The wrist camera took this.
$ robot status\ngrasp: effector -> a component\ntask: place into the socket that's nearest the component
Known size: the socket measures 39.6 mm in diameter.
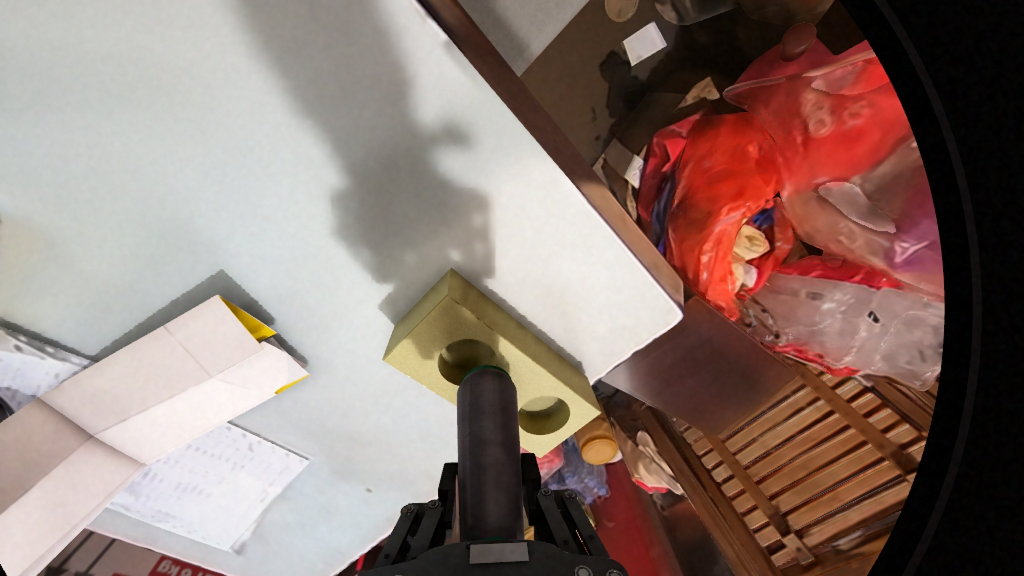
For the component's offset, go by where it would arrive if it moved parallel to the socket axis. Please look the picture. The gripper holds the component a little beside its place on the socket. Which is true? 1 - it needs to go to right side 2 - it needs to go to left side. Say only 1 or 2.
2

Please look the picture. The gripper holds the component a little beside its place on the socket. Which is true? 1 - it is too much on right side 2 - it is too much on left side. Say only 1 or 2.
1

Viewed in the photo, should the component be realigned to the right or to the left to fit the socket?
Left

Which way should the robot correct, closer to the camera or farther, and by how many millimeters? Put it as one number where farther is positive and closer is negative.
-13.6 mm

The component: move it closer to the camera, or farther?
Closer

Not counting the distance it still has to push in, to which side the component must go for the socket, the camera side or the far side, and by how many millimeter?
To the camera side, 13.6 mm.
